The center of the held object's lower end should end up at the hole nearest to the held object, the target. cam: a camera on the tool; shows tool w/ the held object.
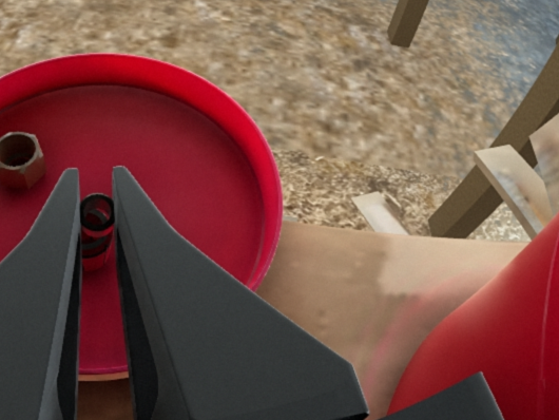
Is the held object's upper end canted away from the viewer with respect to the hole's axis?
No

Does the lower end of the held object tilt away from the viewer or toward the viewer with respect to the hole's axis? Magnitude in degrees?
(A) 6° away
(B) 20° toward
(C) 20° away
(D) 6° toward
C

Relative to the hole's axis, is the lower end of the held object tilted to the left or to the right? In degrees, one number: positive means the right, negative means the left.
0

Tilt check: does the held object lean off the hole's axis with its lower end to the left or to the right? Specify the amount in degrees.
0°

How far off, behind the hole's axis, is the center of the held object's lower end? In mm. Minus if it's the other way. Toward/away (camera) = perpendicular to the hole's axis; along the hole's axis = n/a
0
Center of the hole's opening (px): (85, 228)
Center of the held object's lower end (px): (97, 220)
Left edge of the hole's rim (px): (66, 229)
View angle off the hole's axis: 27°
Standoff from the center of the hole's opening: 5 mm
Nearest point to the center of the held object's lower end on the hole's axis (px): (84, 220)
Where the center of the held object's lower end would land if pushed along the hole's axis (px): (97, 227)
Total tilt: 20°
